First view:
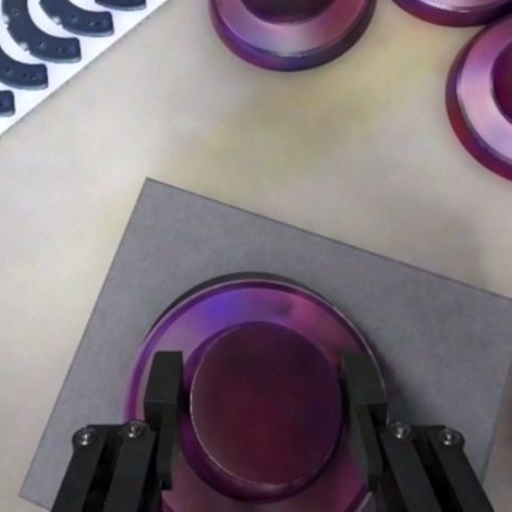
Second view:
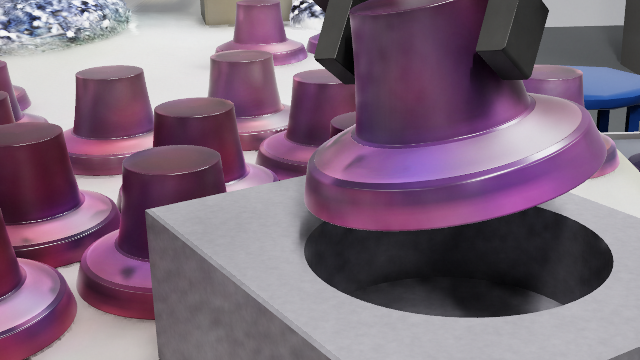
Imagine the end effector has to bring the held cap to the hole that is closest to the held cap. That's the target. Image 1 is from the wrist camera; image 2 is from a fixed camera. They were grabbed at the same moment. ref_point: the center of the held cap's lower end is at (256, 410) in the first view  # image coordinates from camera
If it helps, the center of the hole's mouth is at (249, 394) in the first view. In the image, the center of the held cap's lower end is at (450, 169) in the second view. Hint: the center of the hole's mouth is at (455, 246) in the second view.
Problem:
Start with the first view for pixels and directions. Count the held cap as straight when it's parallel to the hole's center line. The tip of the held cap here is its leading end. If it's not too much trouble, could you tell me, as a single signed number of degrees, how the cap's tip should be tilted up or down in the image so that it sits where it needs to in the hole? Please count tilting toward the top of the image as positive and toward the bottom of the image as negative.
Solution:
+6°
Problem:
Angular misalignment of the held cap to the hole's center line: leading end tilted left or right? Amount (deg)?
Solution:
9 degrees left
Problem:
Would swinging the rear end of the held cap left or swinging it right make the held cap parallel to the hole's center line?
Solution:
Left
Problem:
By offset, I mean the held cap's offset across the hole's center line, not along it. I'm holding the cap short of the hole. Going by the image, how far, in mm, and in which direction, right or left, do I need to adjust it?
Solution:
4.1 mm, left
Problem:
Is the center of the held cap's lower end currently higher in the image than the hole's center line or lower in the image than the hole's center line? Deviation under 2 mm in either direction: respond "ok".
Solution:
Lower
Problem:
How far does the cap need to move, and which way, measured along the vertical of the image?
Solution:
3.8 mm toward the top
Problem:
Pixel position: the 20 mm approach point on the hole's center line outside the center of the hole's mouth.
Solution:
(242, 397)
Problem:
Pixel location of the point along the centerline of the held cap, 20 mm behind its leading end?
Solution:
(259, 407)
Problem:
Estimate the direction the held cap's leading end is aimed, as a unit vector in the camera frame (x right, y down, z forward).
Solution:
[-0.02, 0.38, 0.92]
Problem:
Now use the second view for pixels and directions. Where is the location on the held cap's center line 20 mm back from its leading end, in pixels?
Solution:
(437, 97)
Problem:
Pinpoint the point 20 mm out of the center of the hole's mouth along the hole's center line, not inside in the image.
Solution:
(457, 175)
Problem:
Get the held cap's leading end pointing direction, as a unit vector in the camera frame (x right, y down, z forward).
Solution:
[0.21, 0.93, 0.31]
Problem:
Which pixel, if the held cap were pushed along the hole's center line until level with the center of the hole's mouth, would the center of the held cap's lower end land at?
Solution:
(448, 238)
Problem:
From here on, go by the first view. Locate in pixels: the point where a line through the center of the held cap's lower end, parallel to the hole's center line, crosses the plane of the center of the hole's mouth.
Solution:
(262, 407)
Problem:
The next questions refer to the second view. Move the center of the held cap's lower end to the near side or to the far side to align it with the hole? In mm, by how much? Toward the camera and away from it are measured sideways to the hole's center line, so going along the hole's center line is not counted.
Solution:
5.3 mm to the near side
